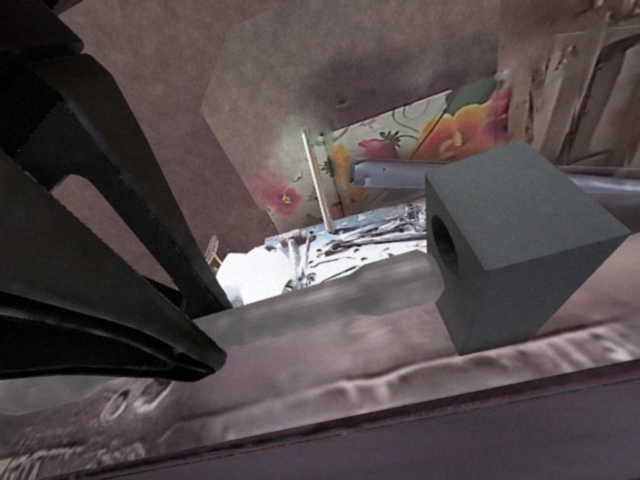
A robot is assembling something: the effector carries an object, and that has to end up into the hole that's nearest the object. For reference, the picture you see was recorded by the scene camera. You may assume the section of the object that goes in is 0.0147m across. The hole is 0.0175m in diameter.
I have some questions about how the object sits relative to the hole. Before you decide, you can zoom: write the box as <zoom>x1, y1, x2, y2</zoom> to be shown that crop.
<zoom>240, 140, 530, 430</zoom>
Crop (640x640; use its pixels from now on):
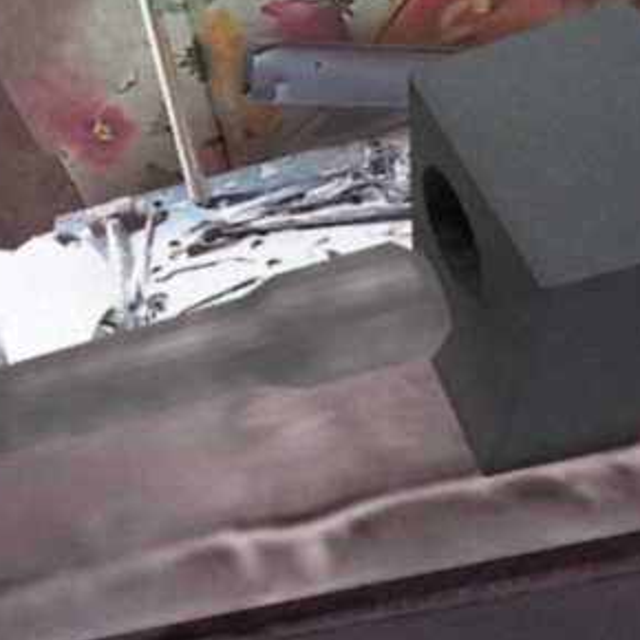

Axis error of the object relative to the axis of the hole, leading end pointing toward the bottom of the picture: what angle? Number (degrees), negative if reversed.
0

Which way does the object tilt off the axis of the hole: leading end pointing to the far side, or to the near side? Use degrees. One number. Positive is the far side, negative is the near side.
0

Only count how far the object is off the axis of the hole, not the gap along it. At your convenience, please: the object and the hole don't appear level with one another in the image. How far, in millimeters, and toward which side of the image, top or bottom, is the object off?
Toward the bottom, 7 mm

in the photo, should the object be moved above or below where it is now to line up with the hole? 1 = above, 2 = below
1

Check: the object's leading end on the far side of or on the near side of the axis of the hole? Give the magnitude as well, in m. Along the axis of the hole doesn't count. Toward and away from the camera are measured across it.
near side, 0.001 m

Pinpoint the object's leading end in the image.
[433, 291]

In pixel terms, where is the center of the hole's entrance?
[450, 231]

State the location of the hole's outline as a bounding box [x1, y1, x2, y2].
[422, 164, 482, 299]

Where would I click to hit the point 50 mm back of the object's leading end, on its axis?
[66, 393]

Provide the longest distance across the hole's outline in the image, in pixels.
142 px

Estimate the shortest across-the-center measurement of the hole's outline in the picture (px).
37 px

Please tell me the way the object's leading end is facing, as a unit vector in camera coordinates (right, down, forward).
[0.94, -0.30, -0.17]

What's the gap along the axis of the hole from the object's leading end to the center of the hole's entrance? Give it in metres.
0.004 m

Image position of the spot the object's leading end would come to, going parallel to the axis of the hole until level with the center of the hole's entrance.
[470, 281]
